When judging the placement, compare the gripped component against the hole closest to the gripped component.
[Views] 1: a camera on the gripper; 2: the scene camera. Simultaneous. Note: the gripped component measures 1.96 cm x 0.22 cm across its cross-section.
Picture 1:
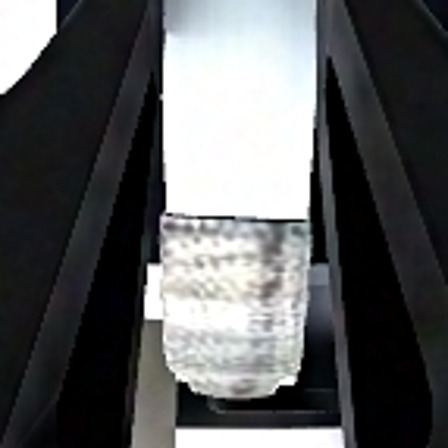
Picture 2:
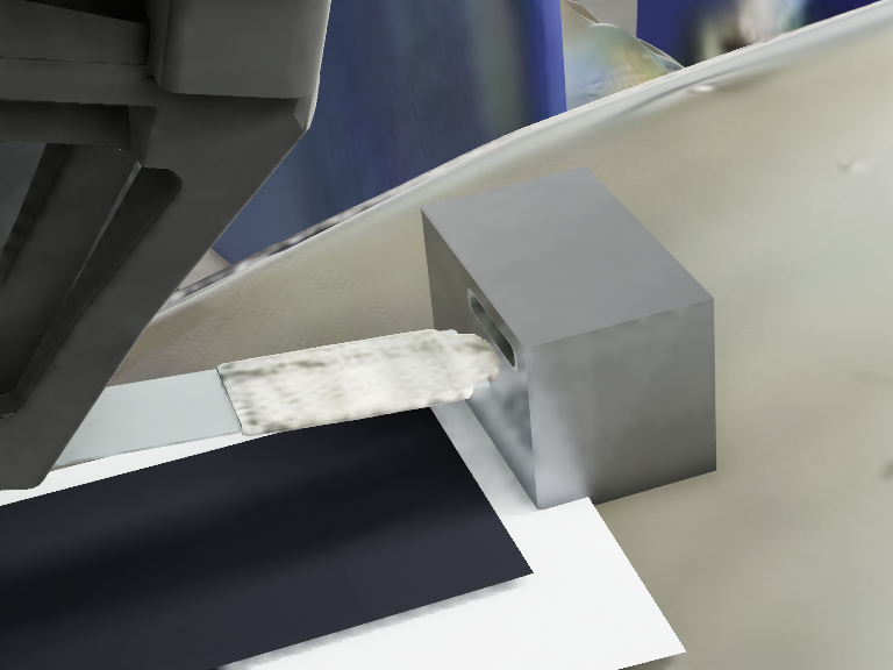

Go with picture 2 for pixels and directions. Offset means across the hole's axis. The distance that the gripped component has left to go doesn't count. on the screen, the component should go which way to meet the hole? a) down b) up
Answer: b

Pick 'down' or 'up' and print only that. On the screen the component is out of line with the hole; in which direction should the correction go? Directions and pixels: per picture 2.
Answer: up

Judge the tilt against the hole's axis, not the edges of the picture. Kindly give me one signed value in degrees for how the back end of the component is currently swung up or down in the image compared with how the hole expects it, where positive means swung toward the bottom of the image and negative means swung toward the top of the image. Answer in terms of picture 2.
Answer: -4.8°

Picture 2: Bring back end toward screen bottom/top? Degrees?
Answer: Toward screen bottom, 4.8°

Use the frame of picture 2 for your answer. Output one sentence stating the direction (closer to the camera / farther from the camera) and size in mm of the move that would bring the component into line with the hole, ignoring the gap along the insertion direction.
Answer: Move it 7.0 mm farther from the camera.

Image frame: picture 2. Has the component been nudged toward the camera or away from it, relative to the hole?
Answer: Toward it

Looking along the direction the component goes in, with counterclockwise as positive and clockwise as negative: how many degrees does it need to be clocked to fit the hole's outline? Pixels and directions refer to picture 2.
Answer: 3.3°

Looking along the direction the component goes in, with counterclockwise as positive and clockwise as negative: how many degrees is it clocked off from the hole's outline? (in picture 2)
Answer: -3.3°

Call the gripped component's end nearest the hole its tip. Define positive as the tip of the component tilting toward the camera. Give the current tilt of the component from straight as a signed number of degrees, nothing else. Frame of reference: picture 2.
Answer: -3.8

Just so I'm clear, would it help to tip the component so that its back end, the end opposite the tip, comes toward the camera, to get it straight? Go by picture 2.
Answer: No
